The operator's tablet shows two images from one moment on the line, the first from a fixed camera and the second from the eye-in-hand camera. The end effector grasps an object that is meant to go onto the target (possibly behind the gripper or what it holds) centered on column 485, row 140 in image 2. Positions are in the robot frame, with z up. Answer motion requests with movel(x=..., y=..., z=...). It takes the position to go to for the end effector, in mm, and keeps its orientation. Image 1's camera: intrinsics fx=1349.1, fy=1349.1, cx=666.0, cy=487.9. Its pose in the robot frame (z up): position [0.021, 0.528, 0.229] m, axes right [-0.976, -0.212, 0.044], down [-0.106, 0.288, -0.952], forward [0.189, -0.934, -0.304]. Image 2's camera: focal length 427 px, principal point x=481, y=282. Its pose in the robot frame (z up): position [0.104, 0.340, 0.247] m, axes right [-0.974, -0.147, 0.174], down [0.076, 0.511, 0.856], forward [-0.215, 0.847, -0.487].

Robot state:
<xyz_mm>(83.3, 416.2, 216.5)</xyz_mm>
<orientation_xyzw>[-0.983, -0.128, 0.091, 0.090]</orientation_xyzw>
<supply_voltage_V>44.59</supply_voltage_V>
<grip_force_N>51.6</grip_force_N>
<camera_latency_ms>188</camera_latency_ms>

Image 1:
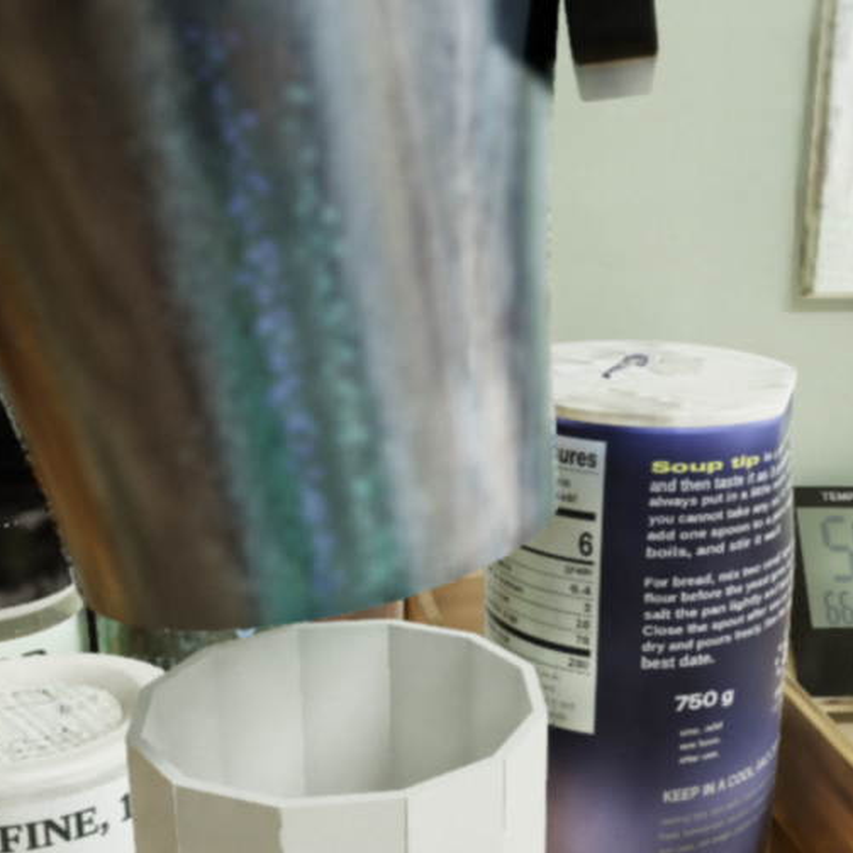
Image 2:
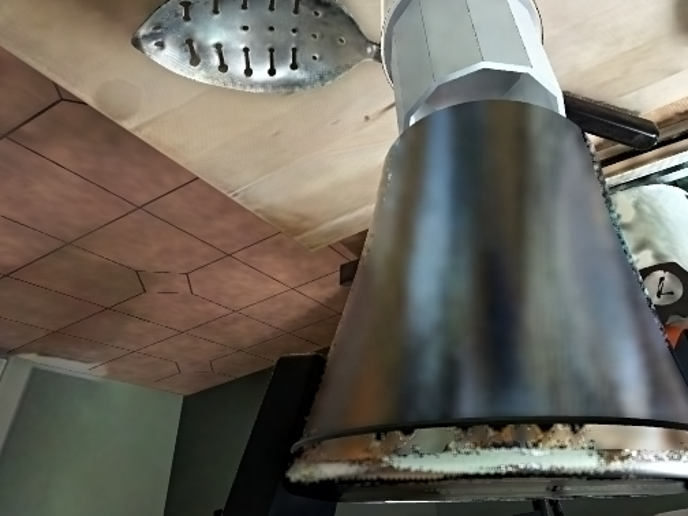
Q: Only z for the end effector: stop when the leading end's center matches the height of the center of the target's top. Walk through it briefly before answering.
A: Now at (83.3, 416.2, 216.5)
Move by (0.0, 0.0, -17.6)
x: 83.3 + 0.0 = 83.3
y: 416.2 + 0.0 = 416.2
z: 216.5 - 17.6 = 198.9
=> movel(x=83.3, y=416.2, z=198.9)
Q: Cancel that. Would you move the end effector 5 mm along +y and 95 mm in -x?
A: movel(x=-11.7, y=421.2, z=216.5)
